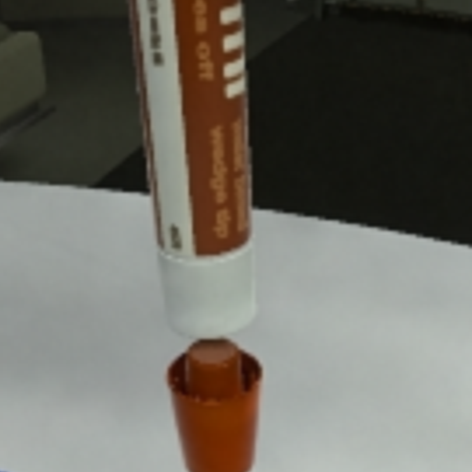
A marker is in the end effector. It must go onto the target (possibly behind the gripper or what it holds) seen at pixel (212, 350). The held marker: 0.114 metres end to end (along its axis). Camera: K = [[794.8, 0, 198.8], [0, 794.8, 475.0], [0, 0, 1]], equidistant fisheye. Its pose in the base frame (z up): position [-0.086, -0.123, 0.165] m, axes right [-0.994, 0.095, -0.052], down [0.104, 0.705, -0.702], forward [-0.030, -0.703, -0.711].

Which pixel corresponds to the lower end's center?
(209, 313)
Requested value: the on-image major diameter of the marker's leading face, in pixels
92 px
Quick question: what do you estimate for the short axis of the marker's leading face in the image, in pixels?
50 px
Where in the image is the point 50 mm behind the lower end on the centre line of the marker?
(189, 58)
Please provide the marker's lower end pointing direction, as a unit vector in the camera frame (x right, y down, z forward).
[0.07, 0.71, 0.70]
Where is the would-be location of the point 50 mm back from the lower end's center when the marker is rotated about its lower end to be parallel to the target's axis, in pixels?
(195, 58)
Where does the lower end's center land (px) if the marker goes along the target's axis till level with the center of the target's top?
(210, 324)
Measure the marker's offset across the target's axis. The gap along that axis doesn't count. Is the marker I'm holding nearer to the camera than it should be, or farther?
It's farther than it should be.
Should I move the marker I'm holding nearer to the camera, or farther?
I should move it nearer.
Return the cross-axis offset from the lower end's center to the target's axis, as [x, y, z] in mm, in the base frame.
[0.5, 8.5, 0.0]
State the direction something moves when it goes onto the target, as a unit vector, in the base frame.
[0.00, 0.00, -1.00]
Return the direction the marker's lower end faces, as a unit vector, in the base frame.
[-0.02, 0.01, -1.00]
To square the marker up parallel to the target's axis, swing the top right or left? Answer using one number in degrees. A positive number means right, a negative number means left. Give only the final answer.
1.1
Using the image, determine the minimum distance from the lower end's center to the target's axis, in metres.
0.0085 m
